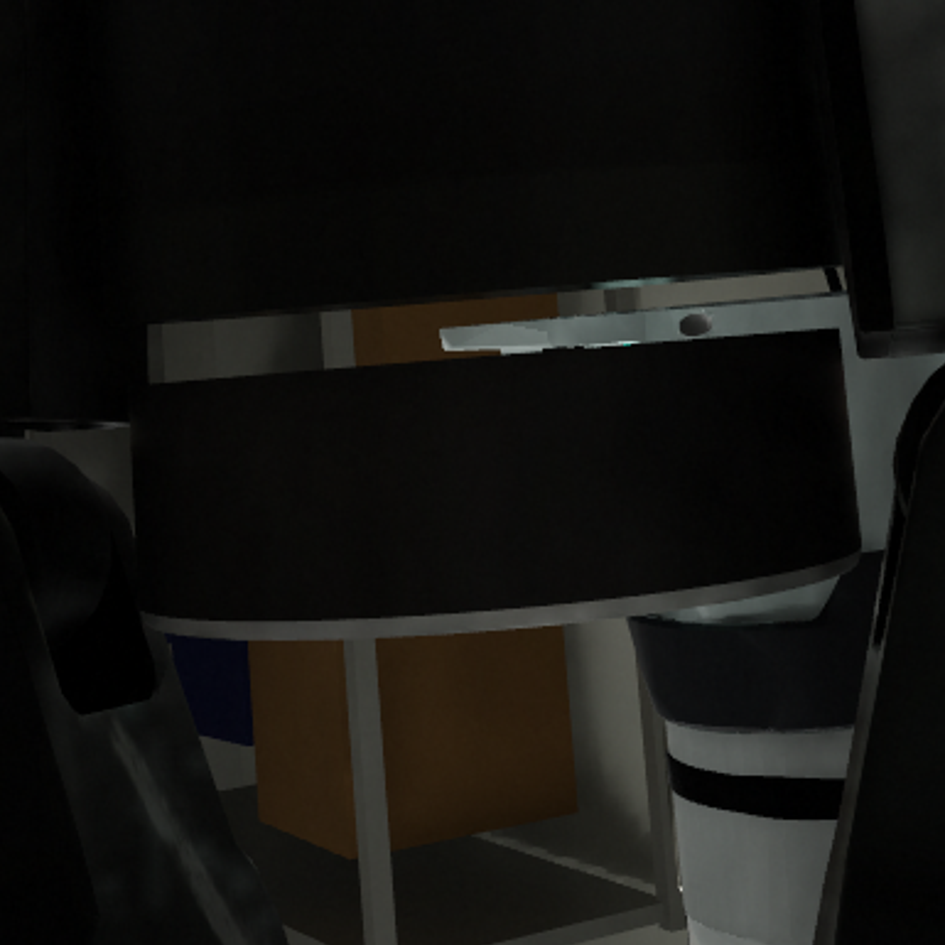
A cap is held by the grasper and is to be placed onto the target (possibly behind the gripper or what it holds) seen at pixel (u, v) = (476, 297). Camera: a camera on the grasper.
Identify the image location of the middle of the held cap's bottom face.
[485, 356]

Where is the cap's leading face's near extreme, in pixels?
[485, 355]

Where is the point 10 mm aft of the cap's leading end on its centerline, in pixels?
[499, 534]

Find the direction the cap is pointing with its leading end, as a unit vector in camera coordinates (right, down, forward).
[-0.08, -0.99, 0.15]

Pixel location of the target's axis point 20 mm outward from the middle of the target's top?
[506, 670]

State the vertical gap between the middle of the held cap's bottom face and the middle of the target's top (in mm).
3 mm

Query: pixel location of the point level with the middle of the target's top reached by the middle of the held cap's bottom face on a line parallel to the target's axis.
[480, 298]

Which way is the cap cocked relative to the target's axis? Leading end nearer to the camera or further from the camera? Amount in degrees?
further, 1.0°

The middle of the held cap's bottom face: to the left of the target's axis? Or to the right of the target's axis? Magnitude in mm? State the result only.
0 mm

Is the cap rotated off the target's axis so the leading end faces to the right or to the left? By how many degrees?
right, 0.1°

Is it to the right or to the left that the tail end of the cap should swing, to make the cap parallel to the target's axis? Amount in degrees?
right, 0.1°
